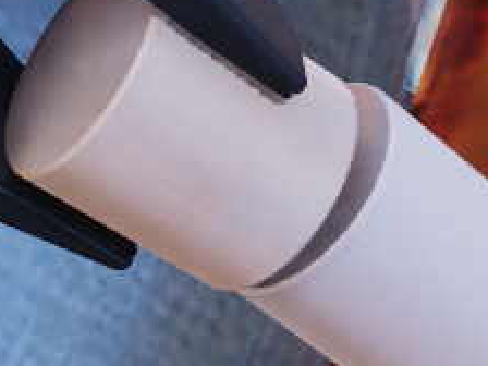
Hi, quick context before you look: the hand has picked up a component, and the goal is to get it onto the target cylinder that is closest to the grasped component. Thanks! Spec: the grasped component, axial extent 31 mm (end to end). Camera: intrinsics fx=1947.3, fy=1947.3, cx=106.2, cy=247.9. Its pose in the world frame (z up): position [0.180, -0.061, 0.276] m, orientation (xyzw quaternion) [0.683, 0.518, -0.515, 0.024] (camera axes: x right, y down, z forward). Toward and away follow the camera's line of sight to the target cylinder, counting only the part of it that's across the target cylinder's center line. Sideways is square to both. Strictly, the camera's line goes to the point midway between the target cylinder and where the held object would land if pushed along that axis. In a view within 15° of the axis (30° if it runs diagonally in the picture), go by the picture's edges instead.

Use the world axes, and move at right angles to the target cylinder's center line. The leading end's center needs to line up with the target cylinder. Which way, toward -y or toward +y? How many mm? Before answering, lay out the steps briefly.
Move toward the bottom of the picture ≈ -1.6 mm, along [0.57, -0.82, 0.00]
Move away from the viewer ≈ 1.0 mm, along [-0.82, -0.57, 0.00]
y: -1.6 × -0.82 + 1.0 × -0.57 = 0.7 mm
Answer: +y, 0.7 mm
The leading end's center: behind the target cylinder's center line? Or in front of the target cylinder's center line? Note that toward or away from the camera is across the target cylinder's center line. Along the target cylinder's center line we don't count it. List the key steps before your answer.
Leading end at (277, 184), target cylinder at (298, 183)
Gap along the axis ≈ 2.9 mm
Pushed straight on, it lands at (293, 196)
Its miss has a component of 4.2 px toward the viewer
Scale that way ≈ 4.29 px/mm
Offset = 4.2 / 4.29 = 1.0 mm
Answer: in front
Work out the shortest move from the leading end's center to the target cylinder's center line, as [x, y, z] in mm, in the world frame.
[-1.7, 0.7, 0.0]
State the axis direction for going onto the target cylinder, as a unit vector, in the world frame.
[0.00, 0.00, -1.00]
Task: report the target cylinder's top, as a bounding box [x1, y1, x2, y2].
[210, 80, 392, 291]
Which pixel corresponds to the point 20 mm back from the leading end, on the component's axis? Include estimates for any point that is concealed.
(148, 106)
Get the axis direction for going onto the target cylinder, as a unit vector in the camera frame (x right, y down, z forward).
[0.73, 0.50, 0.47]
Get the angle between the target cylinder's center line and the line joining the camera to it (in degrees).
59 deg
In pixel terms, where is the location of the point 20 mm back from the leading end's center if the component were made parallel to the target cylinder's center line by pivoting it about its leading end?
(158, 95)
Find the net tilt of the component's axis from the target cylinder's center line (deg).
5 deg
